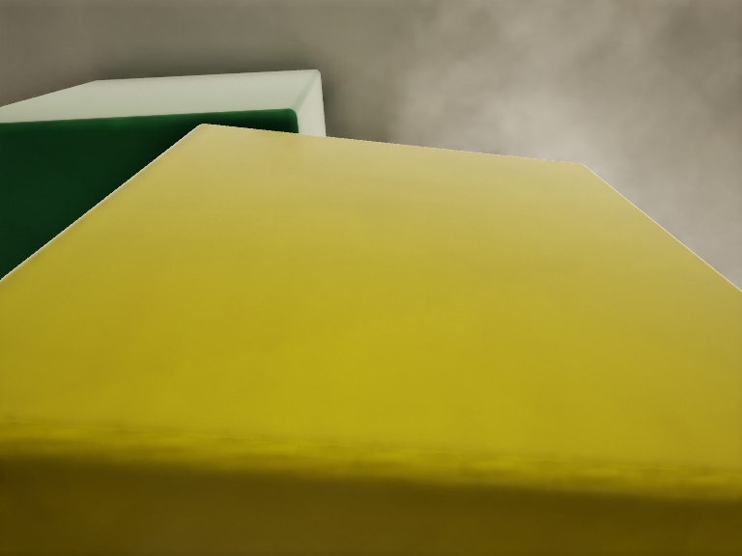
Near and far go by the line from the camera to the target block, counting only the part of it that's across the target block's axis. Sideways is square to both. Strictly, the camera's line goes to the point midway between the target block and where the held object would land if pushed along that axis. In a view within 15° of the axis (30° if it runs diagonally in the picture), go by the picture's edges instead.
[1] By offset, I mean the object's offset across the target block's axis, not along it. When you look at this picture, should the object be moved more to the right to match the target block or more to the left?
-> left
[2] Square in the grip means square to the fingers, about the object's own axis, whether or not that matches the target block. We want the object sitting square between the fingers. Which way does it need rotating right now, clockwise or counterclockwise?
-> It needs rotating counterclockwise, by 7.6°.
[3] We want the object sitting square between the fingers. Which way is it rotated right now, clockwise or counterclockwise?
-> Right now it's rotated clockwise, by 7.6°.
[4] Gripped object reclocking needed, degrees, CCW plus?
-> +7.6°
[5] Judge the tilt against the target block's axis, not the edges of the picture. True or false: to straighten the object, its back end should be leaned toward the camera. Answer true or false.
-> true
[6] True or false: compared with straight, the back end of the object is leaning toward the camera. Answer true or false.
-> false
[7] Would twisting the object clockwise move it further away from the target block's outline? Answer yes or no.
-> Yes
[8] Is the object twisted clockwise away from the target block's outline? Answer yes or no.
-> Yes
